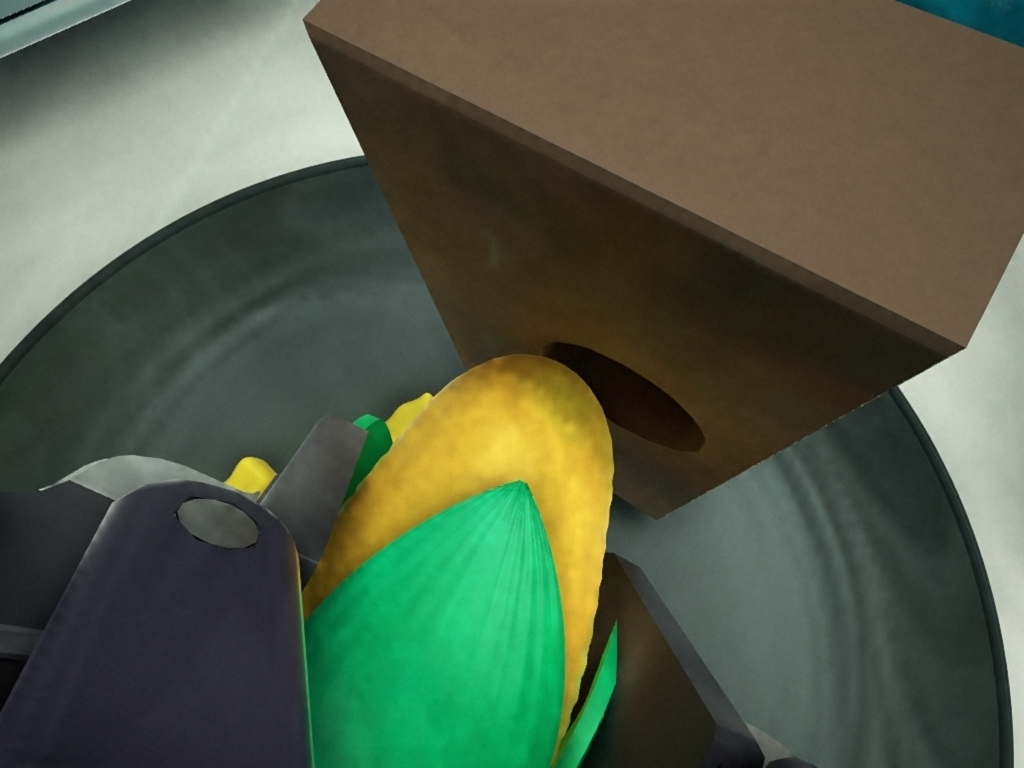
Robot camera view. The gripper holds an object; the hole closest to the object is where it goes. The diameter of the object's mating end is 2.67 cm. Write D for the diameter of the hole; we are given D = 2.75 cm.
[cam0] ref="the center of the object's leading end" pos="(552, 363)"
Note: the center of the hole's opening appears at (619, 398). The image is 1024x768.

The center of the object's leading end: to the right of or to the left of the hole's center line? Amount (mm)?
Left, 11.1 mm

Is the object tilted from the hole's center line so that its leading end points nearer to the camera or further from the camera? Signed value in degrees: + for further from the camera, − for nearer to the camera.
1

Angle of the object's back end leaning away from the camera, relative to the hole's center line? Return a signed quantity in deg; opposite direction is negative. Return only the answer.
-1

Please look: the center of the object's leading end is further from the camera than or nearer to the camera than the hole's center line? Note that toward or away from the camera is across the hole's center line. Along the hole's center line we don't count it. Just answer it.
Nearer

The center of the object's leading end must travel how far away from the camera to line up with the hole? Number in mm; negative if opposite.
0.9

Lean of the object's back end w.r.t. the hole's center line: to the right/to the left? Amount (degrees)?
Right, 12°

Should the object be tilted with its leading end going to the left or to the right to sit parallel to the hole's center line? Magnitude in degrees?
Right, 12°
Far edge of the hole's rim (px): (602, 415)
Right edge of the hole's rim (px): (699, 451)
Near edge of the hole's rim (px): (642, 375)
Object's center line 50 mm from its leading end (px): (410, 710)
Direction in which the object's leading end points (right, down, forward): [0.38, -0.89, 0.25]
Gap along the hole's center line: 1.3 mm
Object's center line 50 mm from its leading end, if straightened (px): (344, 668)
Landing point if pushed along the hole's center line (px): (557, 356)
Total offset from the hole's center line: 11.1 mm
